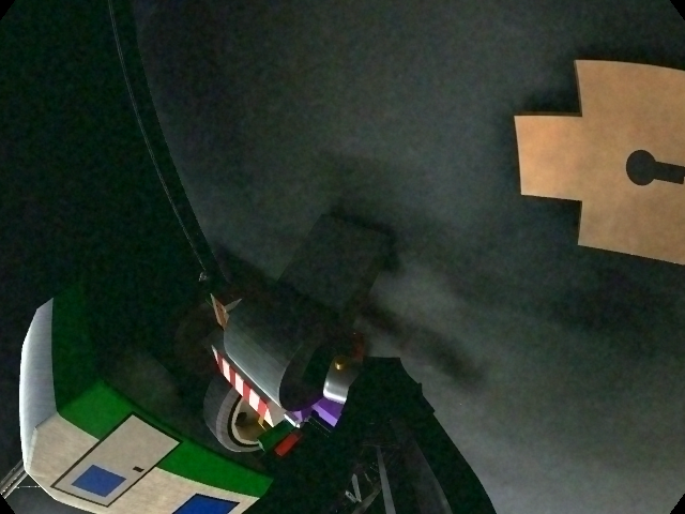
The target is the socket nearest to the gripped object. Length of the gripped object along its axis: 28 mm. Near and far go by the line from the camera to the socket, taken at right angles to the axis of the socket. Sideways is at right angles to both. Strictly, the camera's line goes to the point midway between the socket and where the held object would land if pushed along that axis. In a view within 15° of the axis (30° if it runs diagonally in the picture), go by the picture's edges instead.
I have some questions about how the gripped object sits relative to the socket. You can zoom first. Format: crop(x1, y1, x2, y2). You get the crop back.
crop(260, 310, 370, 420)
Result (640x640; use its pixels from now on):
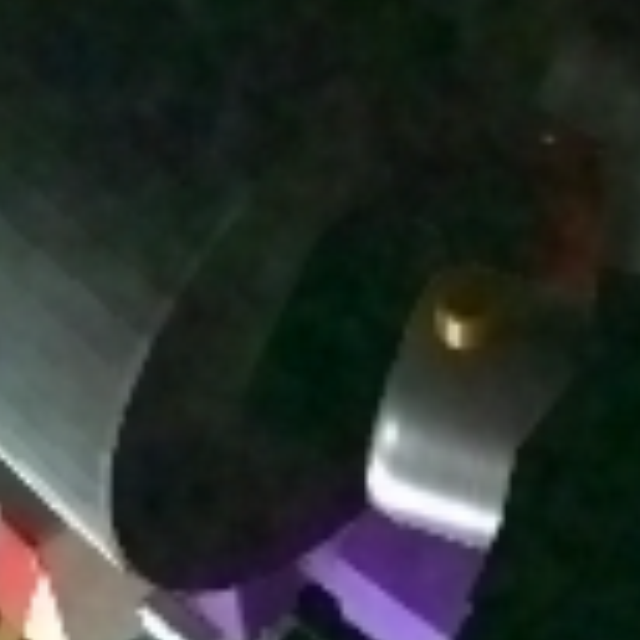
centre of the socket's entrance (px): [350, 346]
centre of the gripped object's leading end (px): [410, 384]
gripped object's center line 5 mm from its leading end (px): [477, 404]
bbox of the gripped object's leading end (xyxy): [362, 258, 454, 509]
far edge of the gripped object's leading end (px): [427, 407]
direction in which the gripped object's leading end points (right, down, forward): [-0.95, -0.20, 0.25]
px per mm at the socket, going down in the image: 13.5
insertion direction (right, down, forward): [-0.76, -0.33, 0.56]
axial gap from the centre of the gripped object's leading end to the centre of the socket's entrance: 5.7 mm
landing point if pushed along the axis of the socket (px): [351, 343]
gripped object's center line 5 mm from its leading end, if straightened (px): [464, 421]
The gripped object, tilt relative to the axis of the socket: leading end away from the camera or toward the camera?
toward
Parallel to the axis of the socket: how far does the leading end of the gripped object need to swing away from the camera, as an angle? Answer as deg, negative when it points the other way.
+13
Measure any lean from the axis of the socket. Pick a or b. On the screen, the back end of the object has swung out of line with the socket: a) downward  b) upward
b
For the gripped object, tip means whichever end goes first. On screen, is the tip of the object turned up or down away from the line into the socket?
down
